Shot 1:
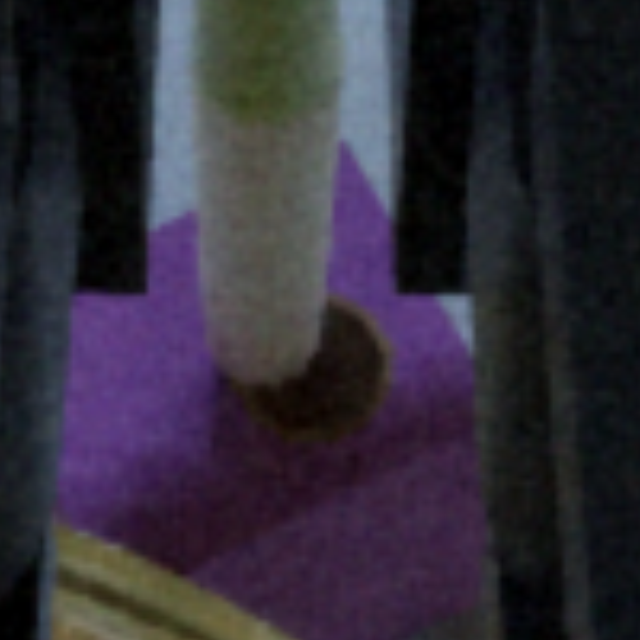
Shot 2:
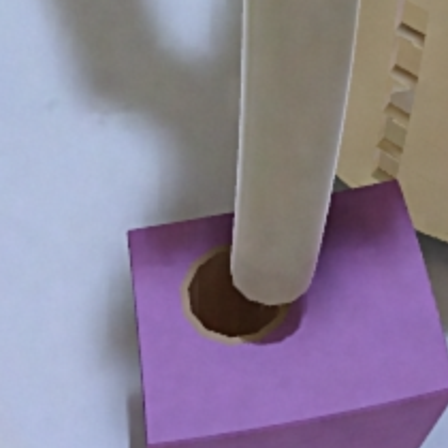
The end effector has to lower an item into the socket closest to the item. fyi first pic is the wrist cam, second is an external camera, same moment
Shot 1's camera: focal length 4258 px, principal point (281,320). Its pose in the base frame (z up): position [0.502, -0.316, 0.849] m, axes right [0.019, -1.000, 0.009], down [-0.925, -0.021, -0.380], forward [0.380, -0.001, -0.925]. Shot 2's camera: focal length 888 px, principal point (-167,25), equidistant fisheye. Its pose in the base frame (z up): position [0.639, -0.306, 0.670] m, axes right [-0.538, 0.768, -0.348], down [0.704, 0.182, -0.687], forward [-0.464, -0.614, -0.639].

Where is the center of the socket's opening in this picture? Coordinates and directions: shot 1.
(312,366)
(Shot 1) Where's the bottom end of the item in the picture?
(262,335)
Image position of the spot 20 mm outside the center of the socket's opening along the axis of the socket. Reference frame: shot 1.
(317,242)
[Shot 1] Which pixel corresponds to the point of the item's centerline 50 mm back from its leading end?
(265,124)
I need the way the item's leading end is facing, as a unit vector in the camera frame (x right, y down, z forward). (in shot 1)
[-0.01, 0.22, 0.98]
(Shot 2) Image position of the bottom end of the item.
(270,280)
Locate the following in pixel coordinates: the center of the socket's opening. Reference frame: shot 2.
(236,292)
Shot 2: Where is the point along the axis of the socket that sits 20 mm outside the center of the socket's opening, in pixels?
(239,168)
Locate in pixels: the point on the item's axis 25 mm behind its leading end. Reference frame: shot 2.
(298,53)
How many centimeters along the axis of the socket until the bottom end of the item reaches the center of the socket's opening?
0.5 cm
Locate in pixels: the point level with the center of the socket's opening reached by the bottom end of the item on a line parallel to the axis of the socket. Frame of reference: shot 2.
(268,303)
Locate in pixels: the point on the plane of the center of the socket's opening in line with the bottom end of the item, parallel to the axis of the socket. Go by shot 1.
(262,362)
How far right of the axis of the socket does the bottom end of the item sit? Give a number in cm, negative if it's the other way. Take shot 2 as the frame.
0.3
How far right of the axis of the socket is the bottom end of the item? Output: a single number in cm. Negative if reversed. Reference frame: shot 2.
0.3
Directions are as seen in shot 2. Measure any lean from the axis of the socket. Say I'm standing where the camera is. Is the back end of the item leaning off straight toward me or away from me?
Away
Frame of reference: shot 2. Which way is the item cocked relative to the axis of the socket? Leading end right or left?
Left
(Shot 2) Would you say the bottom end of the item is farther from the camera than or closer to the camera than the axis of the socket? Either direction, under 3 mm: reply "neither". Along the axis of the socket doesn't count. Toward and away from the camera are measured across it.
neither
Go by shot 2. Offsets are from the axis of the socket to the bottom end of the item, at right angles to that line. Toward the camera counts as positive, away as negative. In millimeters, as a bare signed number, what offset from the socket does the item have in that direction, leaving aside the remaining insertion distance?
1
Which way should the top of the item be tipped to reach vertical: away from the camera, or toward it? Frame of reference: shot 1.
away
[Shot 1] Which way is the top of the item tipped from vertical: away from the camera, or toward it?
toward
